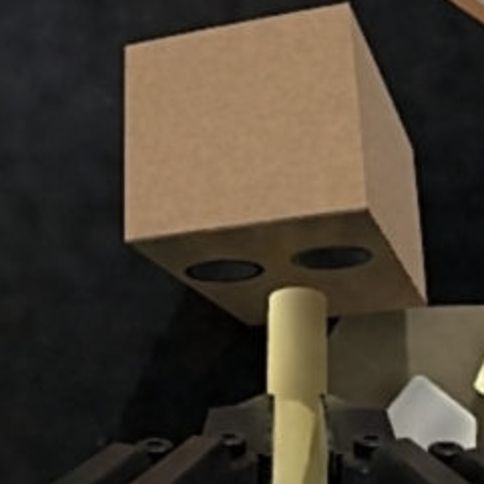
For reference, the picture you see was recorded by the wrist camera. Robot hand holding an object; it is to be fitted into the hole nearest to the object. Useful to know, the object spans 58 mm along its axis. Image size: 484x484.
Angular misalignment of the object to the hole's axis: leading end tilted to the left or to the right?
right
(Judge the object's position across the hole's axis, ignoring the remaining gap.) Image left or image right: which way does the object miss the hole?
Image left
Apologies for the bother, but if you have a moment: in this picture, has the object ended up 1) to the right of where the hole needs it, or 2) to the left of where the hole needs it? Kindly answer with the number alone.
2
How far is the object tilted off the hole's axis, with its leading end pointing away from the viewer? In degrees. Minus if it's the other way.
8
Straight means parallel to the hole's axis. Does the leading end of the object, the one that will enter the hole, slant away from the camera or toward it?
away
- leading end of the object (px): (297, 298)
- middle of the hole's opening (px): (331, 258)
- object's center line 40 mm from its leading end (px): (296, 457)
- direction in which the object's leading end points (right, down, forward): [0.04, -0.91, 0.40]
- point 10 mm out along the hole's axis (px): (334, 297)
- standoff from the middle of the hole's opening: 10 mm
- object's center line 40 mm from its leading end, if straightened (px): (304, 461)
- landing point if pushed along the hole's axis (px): (295, 260)
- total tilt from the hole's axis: 8°
